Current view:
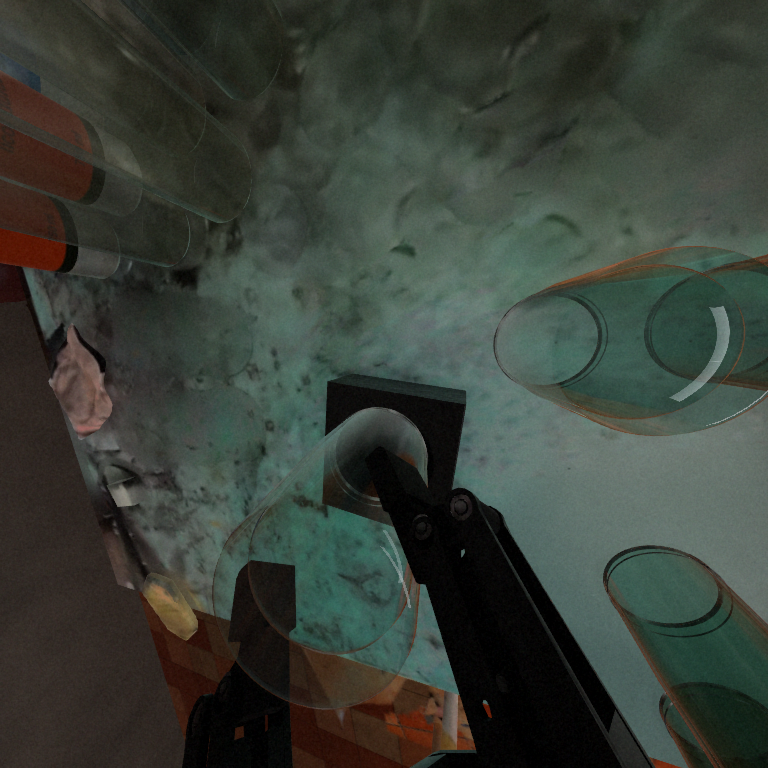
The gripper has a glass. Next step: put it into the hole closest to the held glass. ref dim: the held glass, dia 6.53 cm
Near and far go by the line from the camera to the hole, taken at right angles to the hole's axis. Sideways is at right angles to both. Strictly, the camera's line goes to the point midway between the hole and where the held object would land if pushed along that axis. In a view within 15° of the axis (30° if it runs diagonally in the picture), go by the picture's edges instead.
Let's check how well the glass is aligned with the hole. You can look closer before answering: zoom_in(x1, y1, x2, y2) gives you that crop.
zoom_in(170, 210, 620, 660)
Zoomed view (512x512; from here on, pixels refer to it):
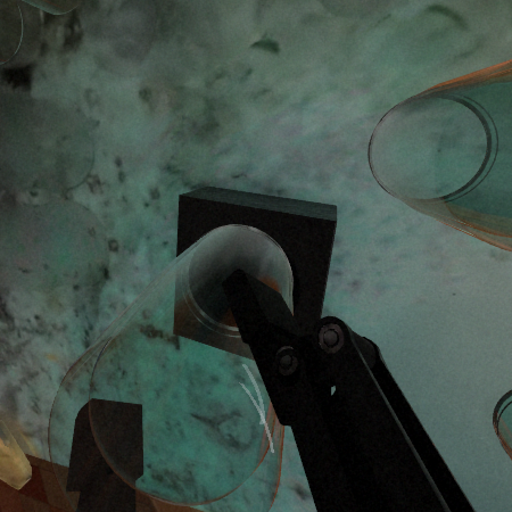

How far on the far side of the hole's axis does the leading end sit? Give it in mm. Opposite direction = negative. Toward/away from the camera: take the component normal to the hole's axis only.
-4.3

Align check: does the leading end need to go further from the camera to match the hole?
Yes

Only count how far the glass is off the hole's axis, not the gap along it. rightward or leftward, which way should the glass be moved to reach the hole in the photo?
rightward

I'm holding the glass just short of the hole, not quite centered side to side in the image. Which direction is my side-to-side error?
Leftward.

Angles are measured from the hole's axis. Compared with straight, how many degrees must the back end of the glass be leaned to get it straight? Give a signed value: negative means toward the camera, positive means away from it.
+12°

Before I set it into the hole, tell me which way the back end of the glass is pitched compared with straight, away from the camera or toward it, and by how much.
Toward the camera by 12°

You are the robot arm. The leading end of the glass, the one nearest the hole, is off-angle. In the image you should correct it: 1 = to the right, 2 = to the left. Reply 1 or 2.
1

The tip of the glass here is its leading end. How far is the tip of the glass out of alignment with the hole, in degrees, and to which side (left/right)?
5 degrees, left
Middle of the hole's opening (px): x=244, y=282
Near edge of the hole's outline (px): x=274, y=241
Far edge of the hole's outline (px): x=219, y=319
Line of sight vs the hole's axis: 32°
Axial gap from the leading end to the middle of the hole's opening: 7.5 mm
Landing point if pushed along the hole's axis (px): x=241, y=272
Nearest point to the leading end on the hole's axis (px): x=241, y=288
